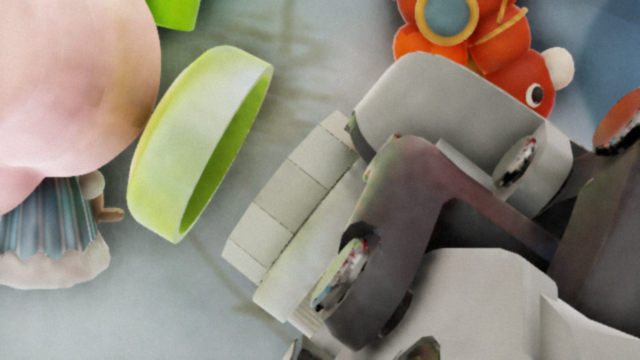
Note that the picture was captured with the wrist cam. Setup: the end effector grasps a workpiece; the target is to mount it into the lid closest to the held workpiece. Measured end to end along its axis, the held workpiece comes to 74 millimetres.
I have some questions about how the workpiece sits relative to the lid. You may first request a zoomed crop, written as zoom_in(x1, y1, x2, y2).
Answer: zoom_in(100, 0, 440, 340)
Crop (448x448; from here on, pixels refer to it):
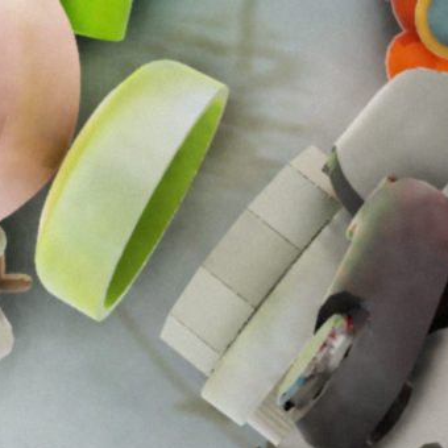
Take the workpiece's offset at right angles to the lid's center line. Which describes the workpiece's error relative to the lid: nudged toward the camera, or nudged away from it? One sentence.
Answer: It's nudged toward the camera.
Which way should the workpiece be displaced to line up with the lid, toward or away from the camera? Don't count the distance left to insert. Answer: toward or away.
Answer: away
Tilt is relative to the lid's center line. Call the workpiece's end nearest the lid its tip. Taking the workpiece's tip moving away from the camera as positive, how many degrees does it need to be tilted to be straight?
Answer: -5.3°
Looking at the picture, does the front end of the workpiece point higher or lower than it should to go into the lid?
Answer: higher
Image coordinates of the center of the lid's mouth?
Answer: [164, 204]
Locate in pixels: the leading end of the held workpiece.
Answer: [240, 242]
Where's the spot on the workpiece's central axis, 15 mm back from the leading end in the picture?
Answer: [317, 304]
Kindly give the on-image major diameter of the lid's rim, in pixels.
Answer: 238 px
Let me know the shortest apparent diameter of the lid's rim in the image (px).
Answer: 28 px
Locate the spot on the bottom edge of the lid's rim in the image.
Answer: [106, 309]
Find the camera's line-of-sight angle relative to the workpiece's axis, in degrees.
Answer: 83.1 degrees
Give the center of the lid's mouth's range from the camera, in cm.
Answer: 16.1 cm
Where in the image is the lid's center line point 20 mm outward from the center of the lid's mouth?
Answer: [272, 263]
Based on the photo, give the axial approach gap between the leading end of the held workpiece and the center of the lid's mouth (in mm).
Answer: 14 mm
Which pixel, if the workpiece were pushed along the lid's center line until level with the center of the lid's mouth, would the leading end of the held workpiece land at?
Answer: [158, 197]
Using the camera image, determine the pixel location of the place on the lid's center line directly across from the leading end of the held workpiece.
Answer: [240, 245]
